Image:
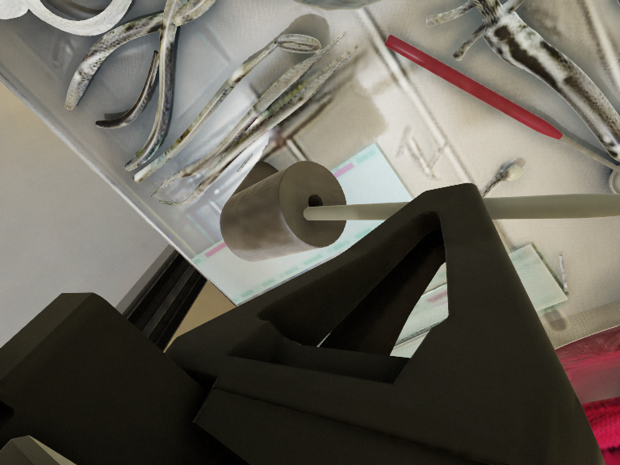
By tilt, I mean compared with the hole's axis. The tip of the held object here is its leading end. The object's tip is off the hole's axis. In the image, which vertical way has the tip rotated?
Up
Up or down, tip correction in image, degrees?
Down 11°
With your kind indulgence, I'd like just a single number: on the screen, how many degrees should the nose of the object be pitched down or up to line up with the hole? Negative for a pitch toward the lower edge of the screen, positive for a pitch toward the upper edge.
-11°
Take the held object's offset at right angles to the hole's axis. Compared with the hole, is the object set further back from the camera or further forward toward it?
Further forward
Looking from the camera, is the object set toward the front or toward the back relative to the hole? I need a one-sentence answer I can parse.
It is set toward the front.
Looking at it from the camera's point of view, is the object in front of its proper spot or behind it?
front
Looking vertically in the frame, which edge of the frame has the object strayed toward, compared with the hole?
The bottom edge
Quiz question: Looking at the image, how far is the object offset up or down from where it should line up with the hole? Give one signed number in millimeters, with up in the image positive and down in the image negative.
-2.8 mm
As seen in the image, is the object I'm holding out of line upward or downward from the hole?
downward
